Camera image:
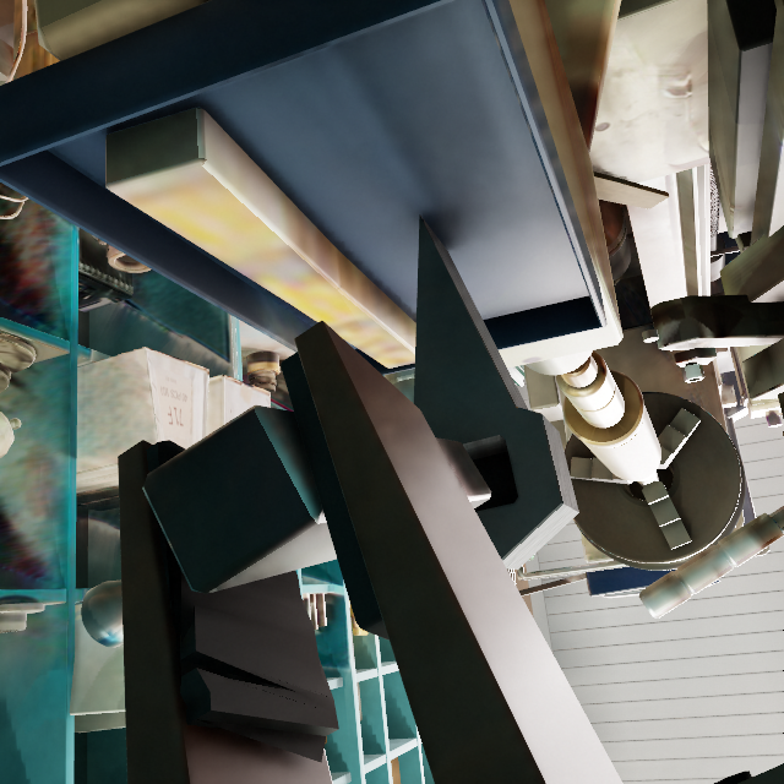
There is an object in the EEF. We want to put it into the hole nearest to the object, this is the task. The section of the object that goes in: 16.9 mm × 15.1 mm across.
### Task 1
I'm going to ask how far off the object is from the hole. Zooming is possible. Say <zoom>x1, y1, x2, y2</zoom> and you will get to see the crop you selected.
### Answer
<zoom>410, 430, 590, 610</zoom>
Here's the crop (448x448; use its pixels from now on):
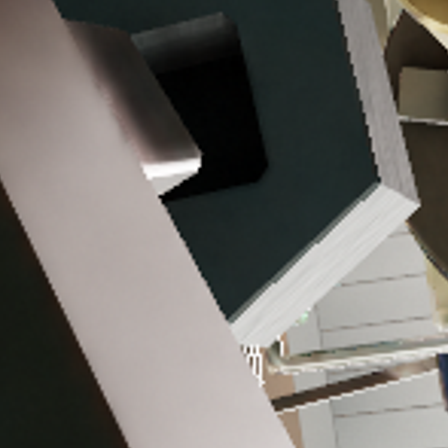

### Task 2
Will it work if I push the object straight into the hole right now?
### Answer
Not yet. Tilt the object's rear end 5 degrees up in the image and 5 degrees farther from the camera, pivoting on its leading end. Twist it 18 degrees clockwise, as seen from its rear end. Move the object 4.6 mm up in the image and 2.9 mm closer to the camera. Then guide it straight in.

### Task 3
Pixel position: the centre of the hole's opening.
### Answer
(159, 115)

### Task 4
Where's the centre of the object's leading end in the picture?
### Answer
(90, 140)

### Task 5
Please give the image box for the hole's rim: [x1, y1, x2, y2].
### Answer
[54, 9, 271, 220]

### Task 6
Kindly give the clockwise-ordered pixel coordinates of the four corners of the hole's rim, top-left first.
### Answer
(54, 55), (233, 9), (271, 178), (86, 220)

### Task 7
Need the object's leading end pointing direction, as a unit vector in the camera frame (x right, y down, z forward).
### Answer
[0.31, 0.10, 0.95]

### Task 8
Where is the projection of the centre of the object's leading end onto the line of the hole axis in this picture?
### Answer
(138, 105)

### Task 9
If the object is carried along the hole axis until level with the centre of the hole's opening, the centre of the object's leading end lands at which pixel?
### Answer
(113, 149)
